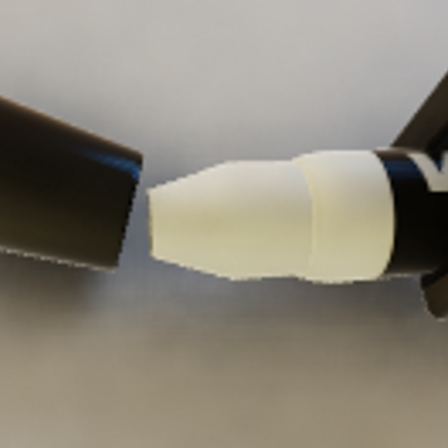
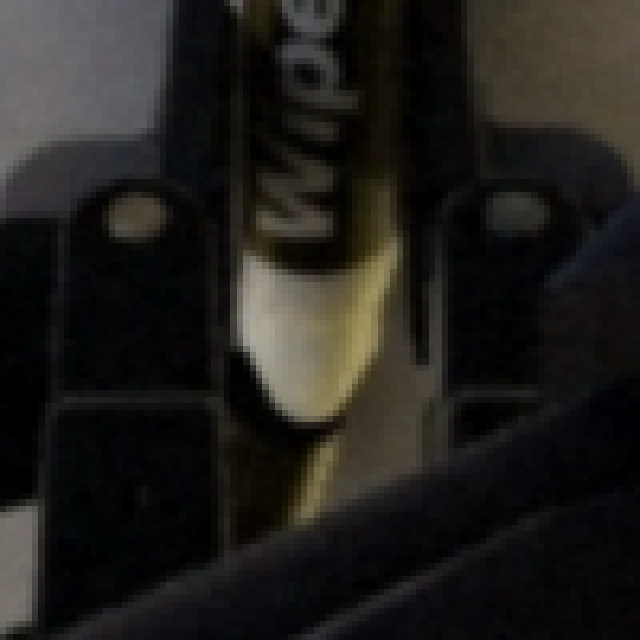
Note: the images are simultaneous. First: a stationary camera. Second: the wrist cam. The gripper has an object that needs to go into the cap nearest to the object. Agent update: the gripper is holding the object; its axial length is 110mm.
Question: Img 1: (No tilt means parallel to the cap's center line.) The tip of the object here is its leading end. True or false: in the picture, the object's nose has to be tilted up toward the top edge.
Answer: True
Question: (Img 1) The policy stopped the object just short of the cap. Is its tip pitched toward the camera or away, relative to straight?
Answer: Its tip is pitched toward the camera.
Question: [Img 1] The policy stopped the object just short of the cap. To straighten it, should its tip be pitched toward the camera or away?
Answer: Its tip should be pitched away from the camera.
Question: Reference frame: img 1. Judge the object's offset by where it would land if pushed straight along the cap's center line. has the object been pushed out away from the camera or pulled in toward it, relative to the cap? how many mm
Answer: pulled in toward the camera, 2.9 mm
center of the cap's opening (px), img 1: x=127, y=211
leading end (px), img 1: x=149, y=223
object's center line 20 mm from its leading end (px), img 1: x=305, y=218
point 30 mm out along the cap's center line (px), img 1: x=346, y=267
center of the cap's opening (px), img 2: x=283, y=392
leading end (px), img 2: x=308, y=391
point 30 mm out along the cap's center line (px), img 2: x=367, y=192
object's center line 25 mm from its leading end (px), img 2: x=313, y=233
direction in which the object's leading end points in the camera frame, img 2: [-0.02, 0.81, 0.59]
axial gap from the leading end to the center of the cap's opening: 3.1 mm
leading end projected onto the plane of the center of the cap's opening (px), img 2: x=300, y=411
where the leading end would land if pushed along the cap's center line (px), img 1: x=125, y=216
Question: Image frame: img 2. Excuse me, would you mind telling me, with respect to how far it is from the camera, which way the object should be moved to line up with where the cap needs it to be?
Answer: Farther from the camera
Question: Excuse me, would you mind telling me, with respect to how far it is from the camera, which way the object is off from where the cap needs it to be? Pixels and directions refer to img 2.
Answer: Too near the camera
